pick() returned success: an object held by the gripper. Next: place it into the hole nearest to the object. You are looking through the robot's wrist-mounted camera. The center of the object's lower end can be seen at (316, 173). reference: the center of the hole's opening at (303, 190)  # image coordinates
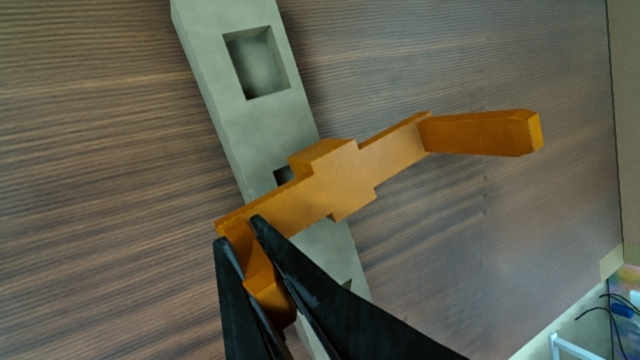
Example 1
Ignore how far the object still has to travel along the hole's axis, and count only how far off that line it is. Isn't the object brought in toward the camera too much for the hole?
No

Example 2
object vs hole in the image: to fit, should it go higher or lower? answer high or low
low

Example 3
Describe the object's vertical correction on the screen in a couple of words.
Move it down

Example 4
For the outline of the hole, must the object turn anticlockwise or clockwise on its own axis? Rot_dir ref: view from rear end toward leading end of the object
Clockwise

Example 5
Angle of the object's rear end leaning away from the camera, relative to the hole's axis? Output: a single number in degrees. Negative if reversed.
-1

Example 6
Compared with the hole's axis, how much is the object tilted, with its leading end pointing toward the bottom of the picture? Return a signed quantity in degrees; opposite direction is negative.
-4

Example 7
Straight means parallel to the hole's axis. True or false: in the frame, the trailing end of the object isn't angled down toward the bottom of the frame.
False

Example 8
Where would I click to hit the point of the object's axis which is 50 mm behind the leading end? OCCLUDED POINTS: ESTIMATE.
(372, 188)

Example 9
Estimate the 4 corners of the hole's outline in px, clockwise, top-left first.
(272, 171), (314, 154), (331, 207), (292, 226)

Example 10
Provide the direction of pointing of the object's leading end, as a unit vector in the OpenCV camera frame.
[-0.40, -0.13, 0.91]

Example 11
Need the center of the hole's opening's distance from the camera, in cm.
14.7 cm

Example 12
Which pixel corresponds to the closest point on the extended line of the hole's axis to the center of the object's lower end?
(304, 190)

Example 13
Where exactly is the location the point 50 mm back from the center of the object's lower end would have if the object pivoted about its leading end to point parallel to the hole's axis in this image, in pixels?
(376, 179)

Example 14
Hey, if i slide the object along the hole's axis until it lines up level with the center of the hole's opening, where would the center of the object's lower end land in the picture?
(314, 172)

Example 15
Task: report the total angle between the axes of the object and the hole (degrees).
4°
